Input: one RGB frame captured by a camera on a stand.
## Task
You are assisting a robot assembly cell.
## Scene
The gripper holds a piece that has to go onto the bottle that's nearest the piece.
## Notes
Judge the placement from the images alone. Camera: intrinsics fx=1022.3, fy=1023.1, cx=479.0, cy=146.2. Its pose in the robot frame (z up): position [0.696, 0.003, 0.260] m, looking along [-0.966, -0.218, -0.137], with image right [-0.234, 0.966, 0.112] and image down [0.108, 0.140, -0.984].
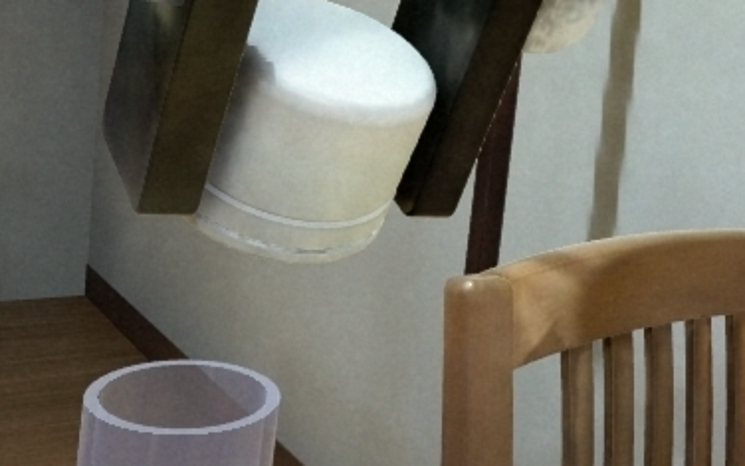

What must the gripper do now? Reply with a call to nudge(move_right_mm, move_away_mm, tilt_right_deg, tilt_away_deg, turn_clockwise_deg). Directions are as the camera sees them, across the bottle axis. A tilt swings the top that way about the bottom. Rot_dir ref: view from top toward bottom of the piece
nudge(-9.4, -7.7, -11, 24, 0)
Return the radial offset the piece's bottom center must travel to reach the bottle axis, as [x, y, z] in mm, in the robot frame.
[11.0, -5.1, 0.0]
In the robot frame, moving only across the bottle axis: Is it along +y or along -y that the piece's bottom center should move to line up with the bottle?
-y
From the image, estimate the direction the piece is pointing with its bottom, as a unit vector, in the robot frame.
[-0.28, -0.35, -0.89]
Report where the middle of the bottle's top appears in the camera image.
(185, 392)
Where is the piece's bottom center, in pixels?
(273, 189)
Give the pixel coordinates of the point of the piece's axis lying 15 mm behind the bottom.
(305, 100)
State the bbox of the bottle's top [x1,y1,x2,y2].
[83, 359, 279, 433]
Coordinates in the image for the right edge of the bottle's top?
(282, 395)
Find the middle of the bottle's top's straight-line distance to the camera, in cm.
14.4 cm
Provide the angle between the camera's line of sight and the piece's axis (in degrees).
56
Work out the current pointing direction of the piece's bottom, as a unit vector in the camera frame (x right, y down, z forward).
[-0.37, 0.80, 0.47]
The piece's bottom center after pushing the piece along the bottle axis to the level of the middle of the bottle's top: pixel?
(257, 373)
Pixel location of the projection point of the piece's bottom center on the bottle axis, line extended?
(200, 196)
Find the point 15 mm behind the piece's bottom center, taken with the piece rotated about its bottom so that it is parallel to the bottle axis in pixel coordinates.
(282, 81)
